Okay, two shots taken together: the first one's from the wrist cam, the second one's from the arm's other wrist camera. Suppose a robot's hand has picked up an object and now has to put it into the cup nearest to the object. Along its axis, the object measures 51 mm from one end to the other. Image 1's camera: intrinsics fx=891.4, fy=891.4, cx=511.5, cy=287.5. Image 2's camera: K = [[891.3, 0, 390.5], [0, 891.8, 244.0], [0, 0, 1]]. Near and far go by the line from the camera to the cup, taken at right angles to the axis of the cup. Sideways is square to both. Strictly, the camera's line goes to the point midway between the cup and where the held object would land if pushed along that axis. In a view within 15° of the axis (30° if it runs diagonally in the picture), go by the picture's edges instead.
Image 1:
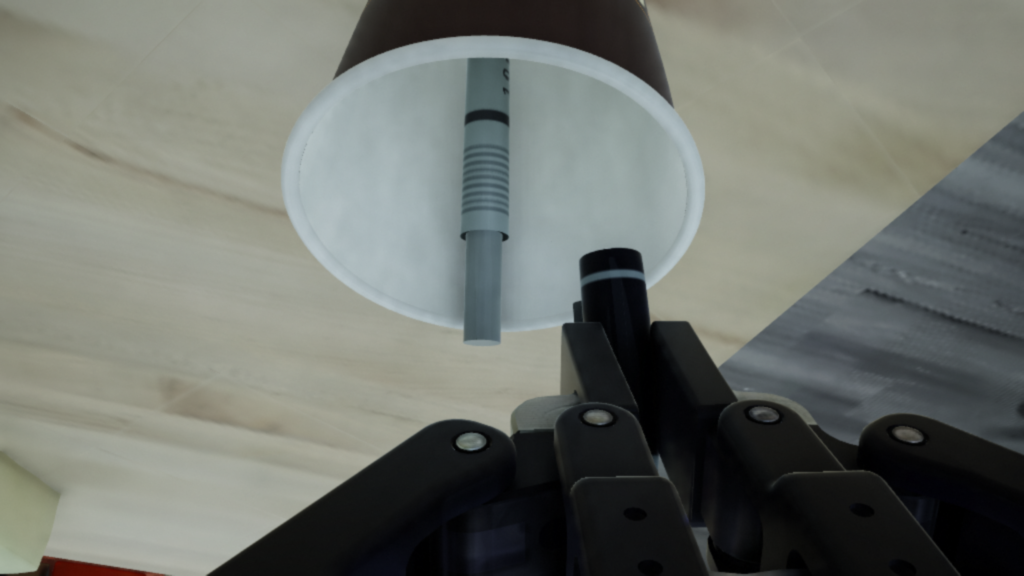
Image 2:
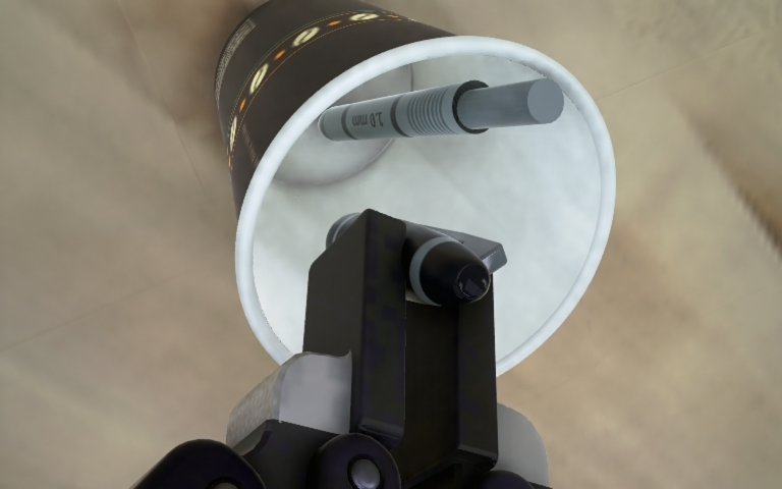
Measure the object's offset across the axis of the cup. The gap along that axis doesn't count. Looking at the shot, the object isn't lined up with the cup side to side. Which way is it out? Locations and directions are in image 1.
Right
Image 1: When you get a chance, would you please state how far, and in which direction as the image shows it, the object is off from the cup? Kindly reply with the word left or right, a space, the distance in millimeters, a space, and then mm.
right 24 mm
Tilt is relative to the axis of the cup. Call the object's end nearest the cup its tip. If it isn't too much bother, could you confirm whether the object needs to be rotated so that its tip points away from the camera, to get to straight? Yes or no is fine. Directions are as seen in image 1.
Yes
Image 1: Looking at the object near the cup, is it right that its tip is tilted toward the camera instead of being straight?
Yes
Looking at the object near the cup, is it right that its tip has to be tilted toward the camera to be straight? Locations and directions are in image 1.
No
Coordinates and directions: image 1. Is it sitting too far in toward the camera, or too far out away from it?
Too far in toward the camera
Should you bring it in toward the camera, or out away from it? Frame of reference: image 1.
Out away from it
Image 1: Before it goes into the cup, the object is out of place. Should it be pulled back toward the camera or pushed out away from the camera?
Pushed out
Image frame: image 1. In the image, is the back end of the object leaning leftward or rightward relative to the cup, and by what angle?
Rightward, 4.6°
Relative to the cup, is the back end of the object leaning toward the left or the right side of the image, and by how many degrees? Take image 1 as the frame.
Toward the right side, 4.6 degrees
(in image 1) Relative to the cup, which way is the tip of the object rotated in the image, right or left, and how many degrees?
Left, 4.6 degrees
